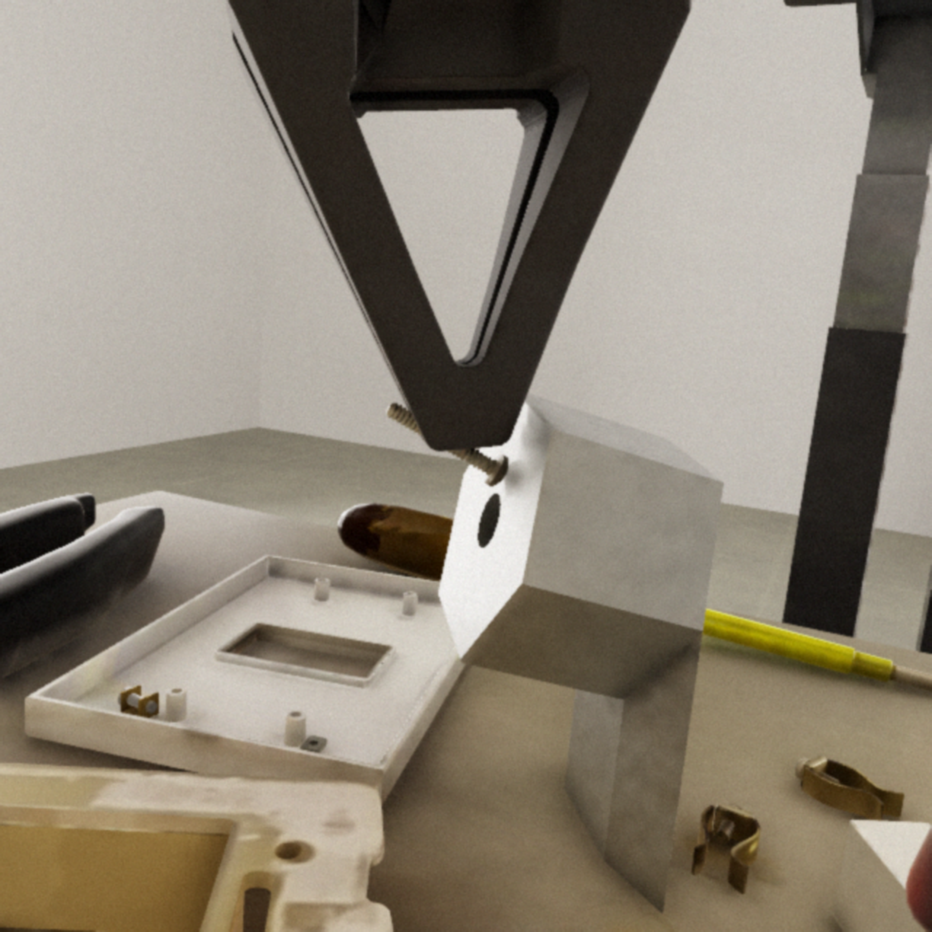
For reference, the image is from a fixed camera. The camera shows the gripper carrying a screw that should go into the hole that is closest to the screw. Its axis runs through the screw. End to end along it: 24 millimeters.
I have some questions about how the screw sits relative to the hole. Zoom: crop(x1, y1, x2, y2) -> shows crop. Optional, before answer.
crop(310, 310, 590, 590)
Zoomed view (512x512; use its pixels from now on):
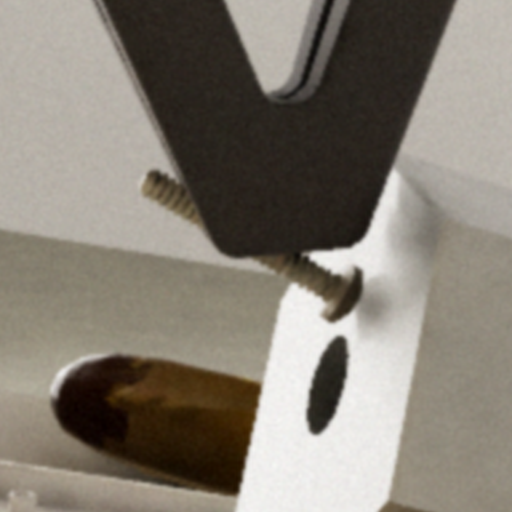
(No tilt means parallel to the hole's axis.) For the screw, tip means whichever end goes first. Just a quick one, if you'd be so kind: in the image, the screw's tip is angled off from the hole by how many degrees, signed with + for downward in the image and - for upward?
+13°
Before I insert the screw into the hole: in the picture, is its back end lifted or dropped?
Lifted
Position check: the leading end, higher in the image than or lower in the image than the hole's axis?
Higher
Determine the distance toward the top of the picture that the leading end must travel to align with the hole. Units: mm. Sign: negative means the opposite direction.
-9
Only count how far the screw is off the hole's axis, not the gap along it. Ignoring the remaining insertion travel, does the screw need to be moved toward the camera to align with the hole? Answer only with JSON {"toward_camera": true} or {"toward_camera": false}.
{"toward_camera": false}
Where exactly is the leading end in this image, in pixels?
(352, 300)
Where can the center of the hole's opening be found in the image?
(327, 385)
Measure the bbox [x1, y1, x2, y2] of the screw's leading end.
[334, 272, 370, 327]
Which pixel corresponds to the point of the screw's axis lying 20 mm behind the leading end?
(181, 200)
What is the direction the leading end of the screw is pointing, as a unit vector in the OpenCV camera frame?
[0.83, 0.48, 0.27]
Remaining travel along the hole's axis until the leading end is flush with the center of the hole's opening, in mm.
1 mm
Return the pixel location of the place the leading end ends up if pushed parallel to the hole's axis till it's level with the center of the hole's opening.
(360, 302)
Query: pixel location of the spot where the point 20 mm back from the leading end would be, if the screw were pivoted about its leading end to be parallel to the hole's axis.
(162, 244)
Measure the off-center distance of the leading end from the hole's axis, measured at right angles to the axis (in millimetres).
9 mm
